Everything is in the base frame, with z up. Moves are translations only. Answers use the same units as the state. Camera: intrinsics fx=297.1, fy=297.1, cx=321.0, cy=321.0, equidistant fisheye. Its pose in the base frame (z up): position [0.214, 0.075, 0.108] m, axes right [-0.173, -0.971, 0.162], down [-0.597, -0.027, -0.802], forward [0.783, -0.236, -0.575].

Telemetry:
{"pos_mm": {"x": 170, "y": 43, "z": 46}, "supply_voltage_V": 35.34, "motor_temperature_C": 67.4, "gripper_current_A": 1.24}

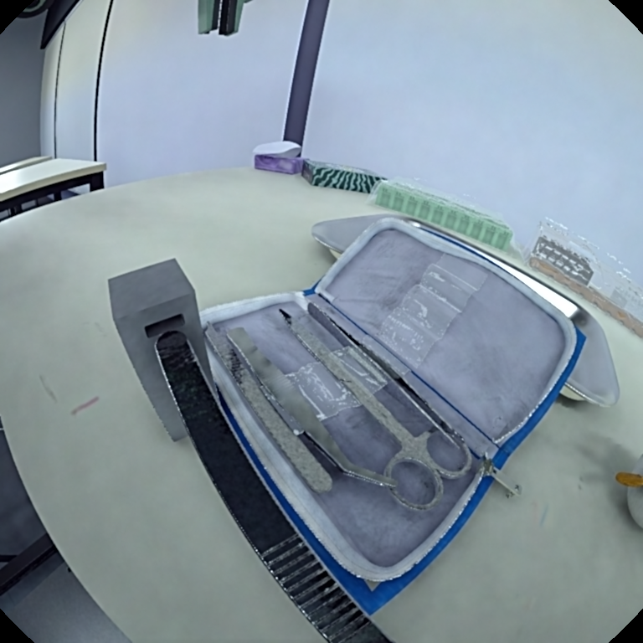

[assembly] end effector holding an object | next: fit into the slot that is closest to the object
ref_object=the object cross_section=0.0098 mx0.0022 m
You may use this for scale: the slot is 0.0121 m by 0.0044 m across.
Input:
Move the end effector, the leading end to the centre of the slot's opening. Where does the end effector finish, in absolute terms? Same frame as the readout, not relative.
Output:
{"x": 171, "y": 43, "z": 48}
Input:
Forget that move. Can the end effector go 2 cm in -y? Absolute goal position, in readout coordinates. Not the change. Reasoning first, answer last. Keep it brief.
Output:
Now at {"x": 170, "y": 43, "z": 46}
Move by {"x": 0, "y": -20, "z": 0}
x: 170 + 0 = 170
y: 43 - 20 = 23
z: 46 + 0 = 46
So: {"x": 170, "y": 23, "z": 46}
